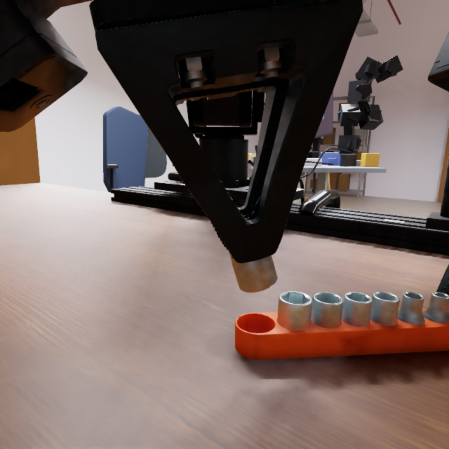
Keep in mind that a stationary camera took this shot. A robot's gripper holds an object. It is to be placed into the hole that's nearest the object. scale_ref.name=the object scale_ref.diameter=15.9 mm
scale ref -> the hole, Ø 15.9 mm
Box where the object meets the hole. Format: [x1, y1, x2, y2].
[200, 230, 330, 360]
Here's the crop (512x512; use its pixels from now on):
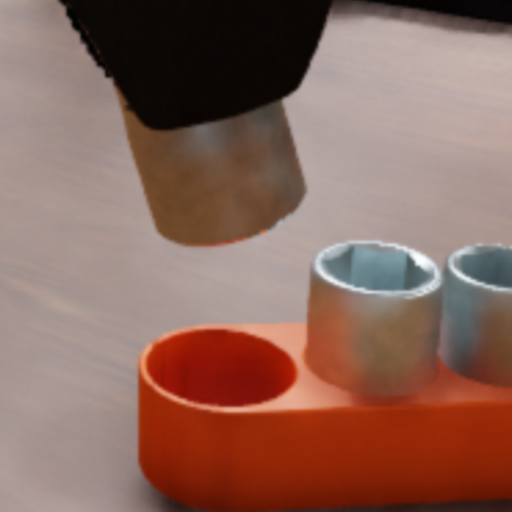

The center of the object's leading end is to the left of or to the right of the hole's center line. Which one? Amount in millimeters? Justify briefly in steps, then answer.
Bottom at [231, 208], hole at [220, 365]
Gap along the axis ≈ 19.3 mm
Pushed straight in, it lands at [224, 381]
Its miss has a component of 4.3 px to the right
Scale that way ≈ 9.51 px/mm
Offset = 4.3 / 9.51 = 0.5 mm
Answer: Right, 0.5 mm

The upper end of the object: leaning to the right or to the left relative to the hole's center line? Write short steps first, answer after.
Bottom at [231, 208]
10 mm back along its center line: [204, 120]
If it were straight, that would be at [235, 114]
The difference has a component of 29.9 px to the left
At about 10.08 px/mm, that's 29.9 / 10.08 = 3.0 mm
Its upper end leans asin(3.0 / 10) = 17° that way, so its bottom points to the right
Answer: Left

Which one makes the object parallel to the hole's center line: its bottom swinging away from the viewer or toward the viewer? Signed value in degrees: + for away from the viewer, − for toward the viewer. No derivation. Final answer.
-4

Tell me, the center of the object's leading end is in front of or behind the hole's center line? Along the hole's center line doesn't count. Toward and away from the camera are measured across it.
In front

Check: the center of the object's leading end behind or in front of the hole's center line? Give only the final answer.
In front

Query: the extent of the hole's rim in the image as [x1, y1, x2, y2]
[147, 329, 295, 406]

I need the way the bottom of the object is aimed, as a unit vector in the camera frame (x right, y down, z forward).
[0.29, 0.93, 0.24]
